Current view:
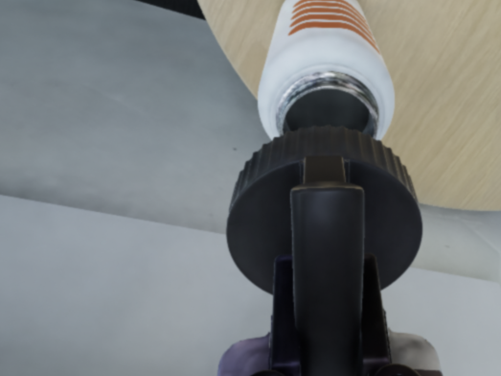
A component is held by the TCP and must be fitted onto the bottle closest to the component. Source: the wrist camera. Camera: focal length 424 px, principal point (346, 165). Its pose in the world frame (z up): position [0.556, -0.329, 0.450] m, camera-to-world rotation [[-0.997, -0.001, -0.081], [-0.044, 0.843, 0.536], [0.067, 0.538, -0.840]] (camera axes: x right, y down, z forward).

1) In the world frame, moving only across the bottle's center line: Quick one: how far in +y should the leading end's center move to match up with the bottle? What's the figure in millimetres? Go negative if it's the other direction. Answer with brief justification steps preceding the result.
Move right ≈ 3.7 mm, along [-1.00, -0.07, 0.00]
Move away from the camera ≈ 16.8 mm, along [-0.07, 1.00, 0.00]
y: 3.7 × -0.07 + 16.8 × 1.0 = 16.5 mm
Answer: +16.5

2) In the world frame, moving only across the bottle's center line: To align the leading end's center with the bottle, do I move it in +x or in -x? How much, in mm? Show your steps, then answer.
Move right ≈ 3.7 mm, along [-1.00, -0.07, 0.00]
Move away from the camera ≈ 16.8 mm, along [-0.07, 1.00, 0.00]
x: 3.7 × -1.0 + 16.8 × -0.07 = -4.9 mm
Answer: 4.9 mm -x

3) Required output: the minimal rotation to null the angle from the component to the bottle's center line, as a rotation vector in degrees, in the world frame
[0, 0, 0]

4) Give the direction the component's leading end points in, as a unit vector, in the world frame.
[0.00, 0.00, -1.00]

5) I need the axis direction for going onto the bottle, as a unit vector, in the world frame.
[0.00, 0.00, -1.00]

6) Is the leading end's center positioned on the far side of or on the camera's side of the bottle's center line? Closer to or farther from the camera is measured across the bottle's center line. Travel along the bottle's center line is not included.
Camera's side

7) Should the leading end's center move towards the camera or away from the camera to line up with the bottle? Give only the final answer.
Away

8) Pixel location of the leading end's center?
(324, 204)

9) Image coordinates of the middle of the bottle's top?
(328, 132)

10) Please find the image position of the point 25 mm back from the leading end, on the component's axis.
(326, 250)

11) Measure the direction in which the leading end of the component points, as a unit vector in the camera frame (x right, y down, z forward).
[-0.06, -0.54, 0.84]

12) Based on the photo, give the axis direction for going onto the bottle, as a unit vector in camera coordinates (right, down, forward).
[-0.07, -0.54, 0.84]

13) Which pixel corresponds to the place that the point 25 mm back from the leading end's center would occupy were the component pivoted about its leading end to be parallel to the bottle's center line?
(326, 250)

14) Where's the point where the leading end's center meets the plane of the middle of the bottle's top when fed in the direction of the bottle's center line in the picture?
(321, 106)
